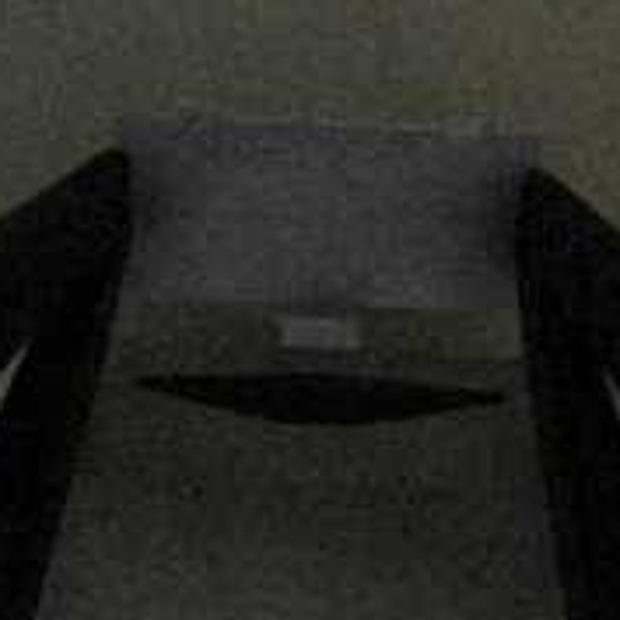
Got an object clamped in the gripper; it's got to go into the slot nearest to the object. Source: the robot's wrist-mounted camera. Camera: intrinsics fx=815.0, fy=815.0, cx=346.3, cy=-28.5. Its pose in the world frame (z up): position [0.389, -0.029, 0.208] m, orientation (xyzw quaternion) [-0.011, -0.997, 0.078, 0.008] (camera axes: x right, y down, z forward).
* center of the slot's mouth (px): [319, 398]
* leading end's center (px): [320, 335]
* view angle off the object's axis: 44.6°
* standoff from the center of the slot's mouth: 21.3 mm
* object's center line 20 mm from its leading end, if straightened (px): [325, 218]
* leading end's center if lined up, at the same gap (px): [324, 291]
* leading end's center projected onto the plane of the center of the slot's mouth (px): [314, 448]
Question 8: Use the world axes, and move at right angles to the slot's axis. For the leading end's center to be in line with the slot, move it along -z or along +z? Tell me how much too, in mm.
9.2 mm -z
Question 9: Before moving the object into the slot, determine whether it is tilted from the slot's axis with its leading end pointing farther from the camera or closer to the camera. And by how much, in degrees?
5.2° farther
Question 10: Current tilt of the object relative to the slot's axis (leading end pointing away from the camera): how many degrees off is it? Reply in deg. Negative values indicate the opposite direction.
5.2
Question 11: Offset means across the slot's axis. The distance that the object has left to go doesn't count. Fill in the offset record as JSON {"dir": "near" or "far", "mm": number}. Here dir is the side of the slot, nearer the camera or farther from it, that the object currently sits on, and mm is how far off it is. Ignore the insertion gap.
{"dir": "near", "mm": 10.1}
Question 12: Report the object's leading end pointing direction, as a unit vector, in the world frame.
[0.05, 0.86, -0.50]
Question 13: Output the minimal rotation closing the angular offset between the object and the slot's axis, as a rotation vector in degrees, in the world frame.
[5, -1, 0]
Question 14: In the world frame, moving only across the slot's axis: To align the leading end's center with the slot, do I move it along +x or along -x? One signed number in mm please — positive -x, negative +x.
0.6
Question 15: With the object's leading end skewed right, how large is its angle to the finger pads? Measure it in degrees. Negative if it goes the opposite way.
0.6
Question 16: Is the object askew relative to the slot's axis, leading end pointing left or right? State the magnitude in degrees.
0.5° right
